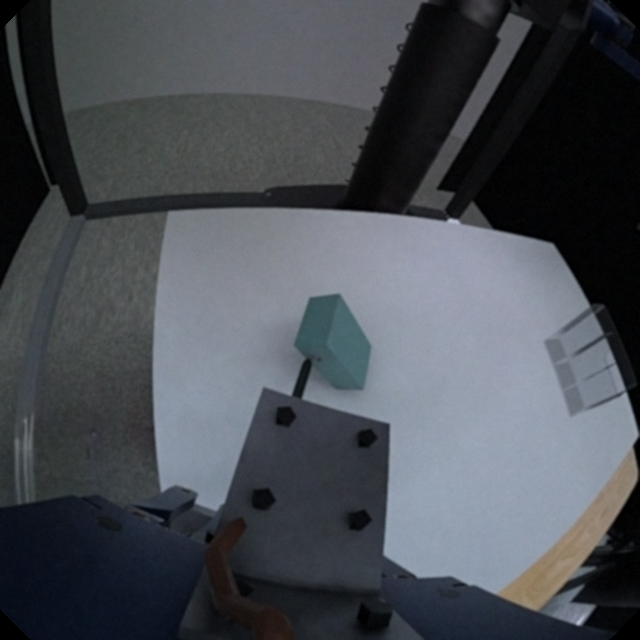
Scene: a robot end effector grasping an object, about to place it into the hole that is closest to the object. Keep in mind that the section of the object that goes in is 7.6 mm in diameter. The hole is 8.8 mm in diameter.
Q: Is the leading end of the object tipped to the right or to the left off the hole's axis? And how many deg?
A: 1° right
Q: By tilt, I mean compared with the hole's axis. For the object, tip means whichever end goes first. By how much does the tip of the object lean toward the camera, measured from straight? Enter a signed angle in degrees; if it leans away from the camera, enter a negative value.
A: -9°
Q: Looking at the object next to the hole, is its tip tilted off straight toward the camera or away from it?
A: Its tip is tilted off away from the camera.
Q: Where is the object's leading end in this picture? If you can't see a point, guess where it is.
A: (308, 359)
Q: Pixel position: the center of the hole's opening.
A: (315, 358)
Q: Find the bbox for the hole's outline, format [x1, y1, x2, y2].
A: [309, 355, 321, 361]
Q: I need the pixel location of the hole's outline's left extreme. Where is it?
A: (309, 356)
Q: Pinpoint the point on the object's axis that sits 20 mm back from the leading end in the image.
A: (301, 382)
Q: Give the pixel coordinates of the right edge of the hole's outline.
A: (321, 360)
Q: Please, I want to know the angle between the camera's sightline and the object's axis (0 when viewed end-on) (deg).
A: 56
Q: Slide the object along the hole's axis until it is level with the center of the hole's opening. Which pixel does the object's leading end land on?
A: (309, 358)
